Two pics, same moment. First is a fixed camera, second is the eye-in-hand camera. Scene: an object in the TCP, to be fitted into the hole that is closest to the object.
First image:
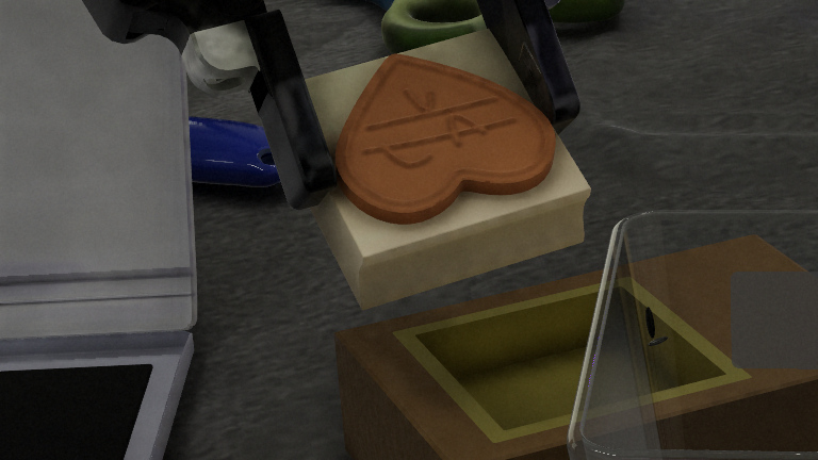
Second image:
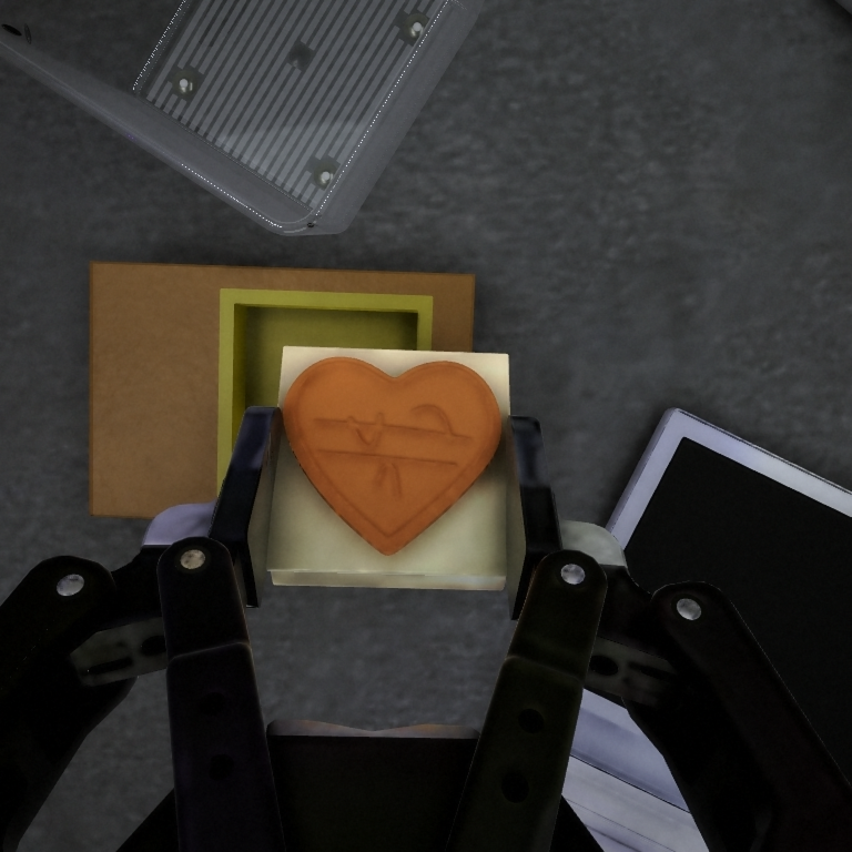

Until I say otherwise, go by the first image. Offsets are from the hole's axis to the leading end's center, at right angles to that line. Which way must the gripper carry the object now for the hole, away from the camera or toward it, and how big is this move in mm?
Toward the camera, 7 mm.
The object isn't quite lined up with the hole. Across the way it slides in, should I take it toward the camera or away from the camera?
toward
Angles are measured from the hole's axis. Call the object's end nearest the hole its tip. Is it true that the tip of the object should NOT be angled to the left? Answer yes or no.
yes
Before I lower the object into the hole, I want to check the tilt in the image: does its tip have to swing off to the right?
Yes
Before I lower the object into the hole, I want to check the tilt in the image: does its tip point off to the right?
No
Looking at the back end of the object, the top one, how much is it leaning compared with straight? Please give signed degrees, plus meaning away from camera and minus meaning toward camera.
-27°
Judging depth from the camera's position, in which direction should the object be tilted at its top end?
Away from the camera's position
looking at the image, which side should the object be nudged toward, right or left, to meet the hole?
right
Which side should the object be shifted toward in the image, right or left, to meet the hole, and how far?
Right, 28 mm
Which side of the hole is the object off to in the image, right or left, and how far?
Left, 28 mm
